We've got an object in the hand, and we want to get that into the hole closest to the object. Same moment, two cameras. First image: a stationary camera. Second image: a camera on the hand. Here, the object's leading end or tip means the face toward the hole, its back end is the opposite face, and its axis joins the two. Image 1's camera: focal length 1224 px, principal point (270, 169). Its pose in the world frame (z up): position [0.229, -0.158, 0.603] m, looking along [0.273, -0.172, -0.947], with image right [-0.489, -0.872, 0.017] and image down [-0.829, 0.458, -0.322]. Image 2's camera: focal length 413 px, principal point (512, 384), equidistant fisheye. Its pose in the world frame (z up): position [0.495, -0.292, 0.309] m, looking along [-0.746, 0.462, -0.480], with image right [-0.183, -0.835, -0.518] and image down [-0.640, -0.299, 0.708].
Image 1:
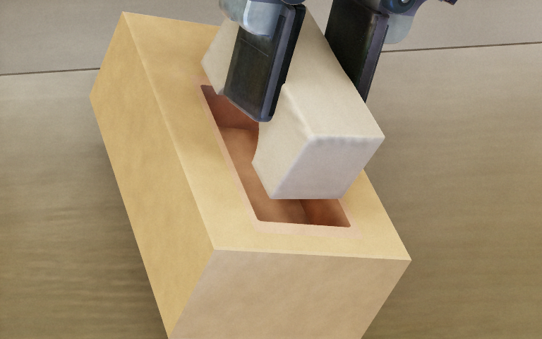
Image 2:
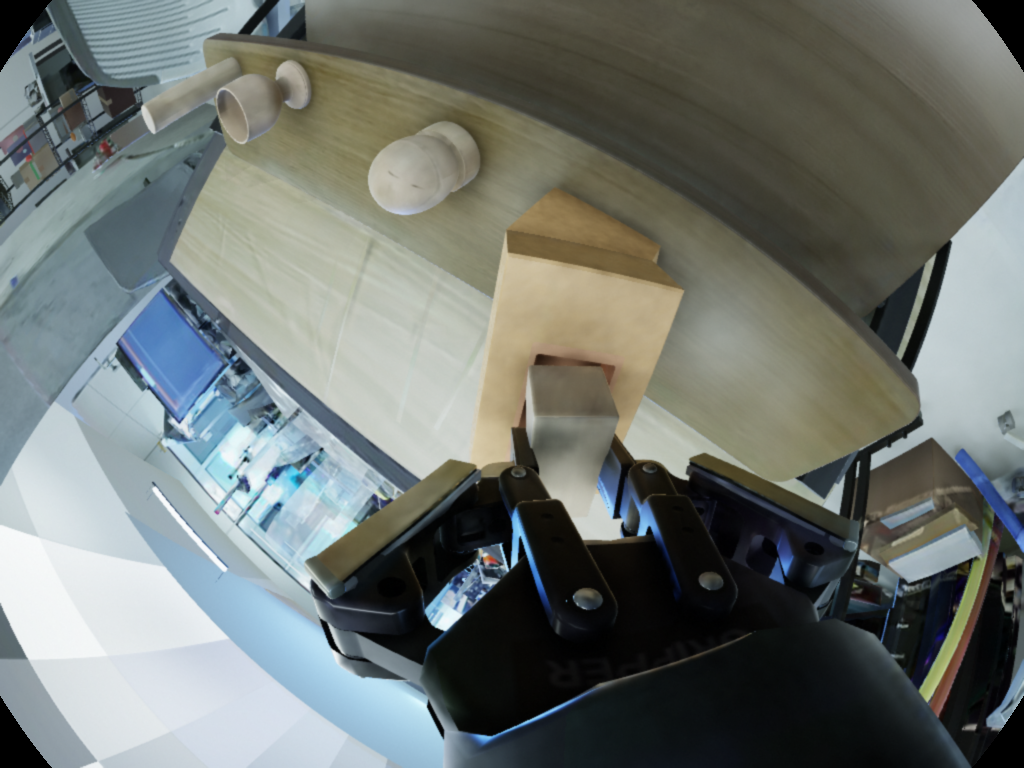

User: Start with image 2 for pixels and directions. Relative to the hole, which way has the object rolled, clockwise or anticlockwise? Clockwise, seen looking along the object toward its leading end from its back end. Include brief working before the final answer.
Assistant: Across its leading end, its midline runs from (522, 422) to (589, 422)
Matched to the hole, that would run from (522, 419) to (588, 426)
So it's rolled about 8° anticlockwise
Final answer: Anticlockwise
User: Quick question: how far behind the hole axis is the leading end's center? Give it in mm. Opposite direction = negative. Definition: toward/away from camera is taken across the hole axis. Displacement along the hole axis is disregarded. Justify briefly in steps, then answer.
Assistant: Image 2: leading end at (556, 422), hole at (557, 422)
Image 1: leading end at (269, 129), hole at (273, 153)
Let g be the gap along the axis, d the offset away from image 2's camera, and s the offset to the right in image 2
s ≈ -0.8 mm
In image 2 it looks 0.0 mm out along the axis: 0.64 g + 0.77 d = 0.0
In image 1 it looks 6.3 mm out along the axis: 0.83 g - 0.3 d + 0.47 s = 6.3
Solving: g = 6.2 mm, d = -5.1 mm
Final answer: -5.1
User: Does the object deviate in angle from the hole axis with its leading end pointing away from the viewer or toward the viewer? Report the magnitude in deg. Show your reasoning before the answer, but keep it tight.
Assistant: Leading end at (556, 422)
20 mm back along its center line: (562, 457)
If it were straight, that would be at (561, 454)
The difference has a component of 3.2 px away from the viewer
At about 1.81 px/mm, that's 3.2 / 1.81 = 1.8 mm
Its back end leans asin(1.8 / 20) = 5° that way, so its leading end points toward the viewer
Final answer: Toward, 5°
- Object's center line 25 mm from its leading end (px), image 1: (303, 75)
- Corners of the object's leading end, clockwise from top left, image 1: (198, 62), (269, 67), (342, 199), (268, 200)
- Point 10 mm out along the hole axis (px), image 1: (284, 130)
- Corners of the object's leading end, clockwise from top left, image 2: (528, 364), (602, 365), (577, 468), (517, 468)
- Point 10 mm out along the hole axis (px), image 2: (560, 437)
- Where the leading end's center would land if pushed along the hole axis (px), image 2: (554, 414)
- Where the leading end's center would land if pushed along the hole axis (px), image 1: (261, 143)
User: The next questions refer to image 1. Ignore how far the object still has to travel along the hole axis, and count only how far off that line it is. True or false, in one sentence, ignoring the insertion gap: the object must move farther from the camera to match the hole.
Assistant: False, it must not move farther from the camera.
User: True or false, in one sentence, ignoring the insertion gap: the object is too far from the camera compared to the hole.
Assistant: True, it is too far from the camera.
